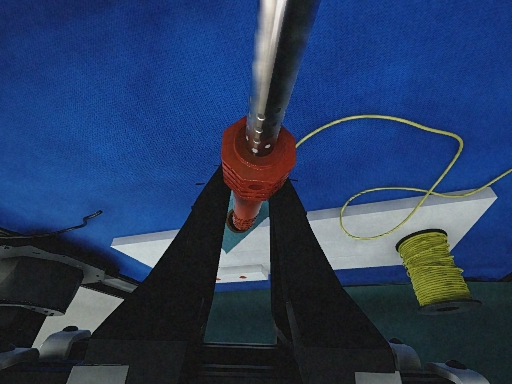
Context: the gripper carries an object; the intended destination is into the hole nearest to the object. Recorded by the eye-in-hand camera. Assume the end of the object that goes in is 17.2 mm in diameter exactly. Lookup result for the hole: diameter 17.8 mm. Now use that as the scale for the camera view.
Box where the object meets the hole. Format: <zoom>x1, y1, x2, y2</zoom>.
<zoom>200, 170, 300, 270</zoom>
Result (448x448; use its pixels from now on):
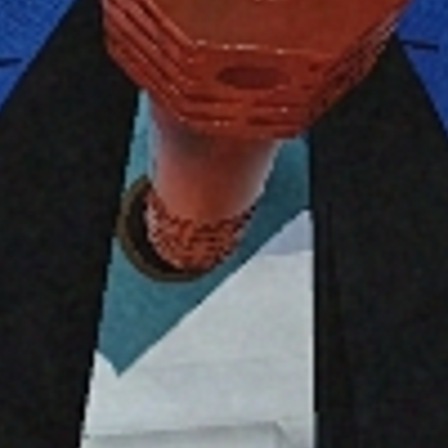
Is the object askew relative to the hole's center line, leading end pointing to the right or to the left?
left
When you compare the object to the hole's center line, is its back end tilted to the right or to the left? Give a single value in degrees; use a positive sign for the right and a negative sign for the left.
2
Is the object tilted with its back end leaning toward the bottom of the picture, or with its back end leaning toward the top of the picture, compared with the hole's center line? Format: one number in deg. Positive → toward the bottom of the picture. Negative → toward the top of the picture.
-9
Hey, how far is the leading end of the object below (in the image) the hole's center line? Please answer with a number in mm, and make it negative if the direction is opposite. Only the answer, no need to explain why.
1
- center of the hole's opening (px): (175, 223)
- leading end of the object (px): (195, 223)
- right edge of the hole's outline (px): (224, 223)
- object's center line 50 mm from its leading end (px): (214, 135)
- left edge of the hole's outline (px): (126, 223)
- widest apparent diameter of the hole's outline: 99 px
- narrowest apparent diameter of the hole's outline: 97 px
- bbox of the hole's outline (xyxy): [127, 174, 224, 272]
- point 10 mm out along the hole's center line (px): (175, 218)
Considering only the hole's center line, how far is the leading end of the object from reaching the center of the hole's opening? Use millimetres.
Can't tell exactly when looking along the axis: about 4 to 24 mm. A look from the side would help.
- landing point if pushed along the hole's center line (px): (194, 227)
